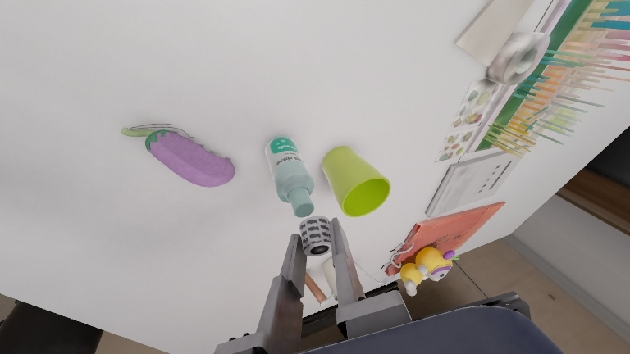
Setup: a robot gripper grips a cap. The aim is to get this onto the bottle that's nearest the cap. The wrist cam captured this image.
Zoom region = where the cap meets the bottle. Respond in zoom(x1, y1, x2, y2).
zoom(270, 160, 370, 260)
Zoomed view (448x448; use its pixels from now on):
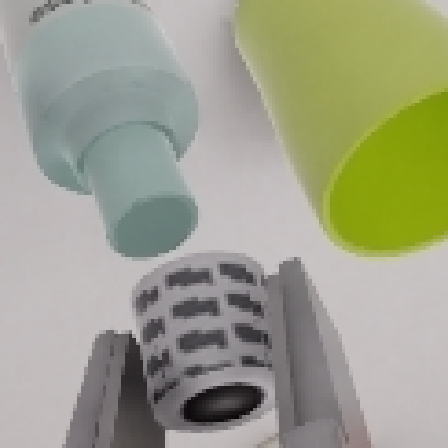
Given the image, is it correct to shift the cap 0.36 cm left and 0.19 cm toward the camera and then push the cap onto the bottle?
No. Tilt the cap's tail end 8° right and 3° toward the camera, pivoting on its leading end. Then make that move, and slide it straight on.
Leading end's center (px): (198, 291)
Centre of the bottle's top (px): (154, 226)
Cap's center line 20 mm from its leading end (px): (219, 387)
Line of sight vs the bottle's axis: 51°
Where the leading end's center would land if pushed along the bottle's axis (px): (172, 225)
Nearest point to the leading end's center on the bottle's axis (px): (179, 293)
